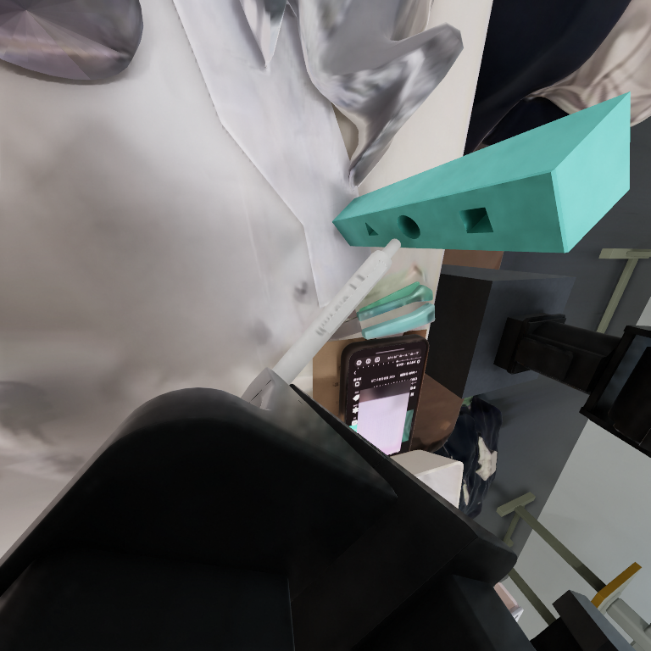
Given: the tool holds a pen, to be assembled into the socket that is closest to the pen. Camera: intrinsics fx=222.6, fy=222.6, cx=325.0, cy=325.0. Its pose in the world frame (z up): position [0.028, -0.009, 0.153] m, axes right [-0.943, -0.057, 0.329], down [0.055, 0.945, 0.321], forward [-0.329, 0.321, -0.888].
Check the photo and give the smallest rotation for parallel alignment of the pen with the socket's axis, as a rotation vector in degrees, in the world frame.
[-2, 2, -3]
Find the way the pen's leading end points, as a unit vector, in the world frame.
[-0.66, -0.75, -0.04]
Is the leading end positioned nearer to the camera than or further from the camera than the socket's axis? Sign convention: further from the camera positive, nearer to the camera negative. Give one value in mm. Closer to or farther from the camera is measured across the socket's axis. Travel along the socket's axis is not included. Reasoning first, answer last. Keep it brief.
Leading end at (397, 242), socket at (408, 227)
Gap along the axis ≈ 3.4 mm
Pushed straight in, it lands at (402, 236)
Its miss has a component of 10.4 px further from the camera
Scale that way ≈ 1.29 px/mm
Offset = 10.4 / 1.29 = 8.1 mm
Answer: 8.1
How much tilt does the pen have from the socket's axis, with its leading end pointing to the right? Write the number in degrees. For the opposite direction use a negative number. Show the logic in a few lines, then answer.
Leading end at (397, 242)
50 mm back along its center line: (323, 327)
If it were straight, that would be at (318, 323)
The difference has a component of 6.4 px to the right
At about 2.27 px/mm, that's 6.4 / 2.27 = 2.8 mm
Its tail end leans asin(2.8 / 50) = 3° that way, so its leading end points to the left
Answer: -3
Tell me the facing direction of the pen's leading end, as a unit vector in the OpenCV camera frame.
[0.65, -0.76, 0.01]
